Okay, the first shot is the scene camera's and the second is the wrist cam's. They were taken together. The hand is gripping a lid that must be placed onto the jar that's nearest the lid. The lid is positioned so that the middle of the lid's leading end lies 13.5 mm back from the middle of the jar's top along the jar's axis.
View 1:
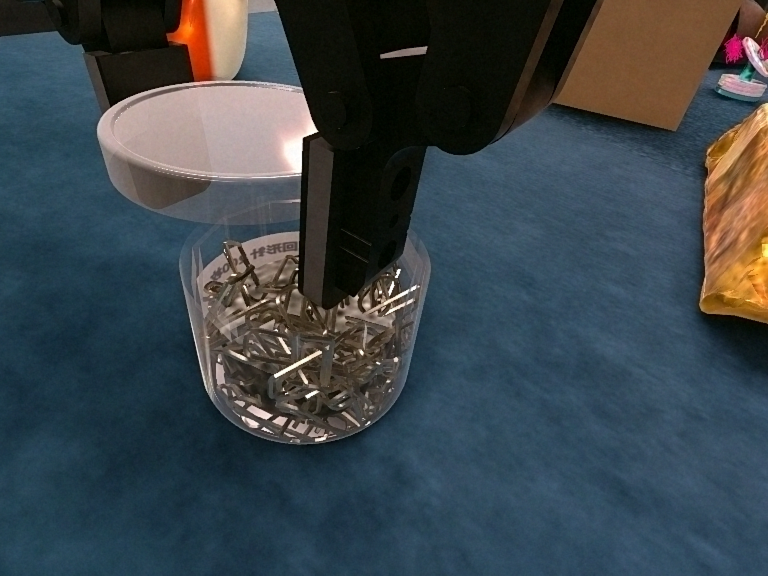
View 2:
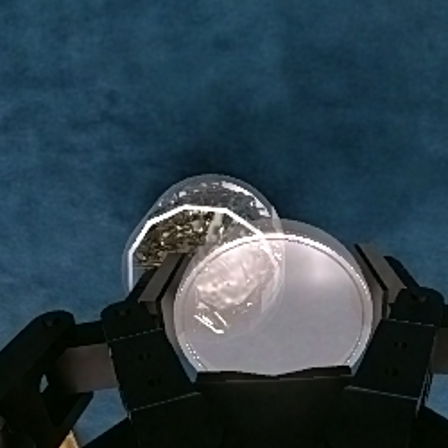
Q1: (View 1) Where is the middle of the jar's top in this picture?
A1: (310, 254)
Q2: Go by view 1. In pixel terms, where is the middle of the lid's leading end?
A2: (249, 158)
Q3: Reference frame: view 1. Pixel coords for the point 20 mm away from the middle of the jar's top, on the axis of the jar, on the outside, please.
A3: (311, 172)
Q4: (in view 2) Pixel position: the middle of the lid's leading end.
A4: (273, 309)
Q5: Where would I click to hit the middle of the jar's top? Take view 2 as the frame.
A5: (201, 279)
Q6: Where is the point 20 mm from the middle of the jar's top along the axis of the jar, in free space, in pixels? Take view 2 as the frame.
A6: (192, 309)
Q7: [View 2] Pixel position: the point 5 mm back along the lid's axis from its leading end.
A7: (273, 317)
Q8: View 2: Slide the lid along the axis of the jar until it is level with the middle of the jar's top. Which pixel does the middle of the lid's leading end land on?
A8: (273, 288)
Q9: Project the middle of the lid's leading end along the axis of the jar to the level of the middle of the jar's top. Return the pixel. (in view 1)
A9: (253, 209)
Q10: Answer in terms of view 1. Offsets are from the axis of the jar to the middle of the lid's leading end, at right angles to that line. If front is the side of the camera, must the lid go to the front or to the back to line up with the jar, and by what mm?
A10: To the front, 20 mm.
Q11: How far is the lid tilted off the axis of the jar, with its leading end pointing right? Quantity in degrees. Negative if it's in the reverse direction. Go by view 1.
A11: 0
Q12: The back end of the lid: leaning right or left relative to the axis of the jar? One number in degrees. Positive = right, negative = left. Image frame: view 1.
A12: 0
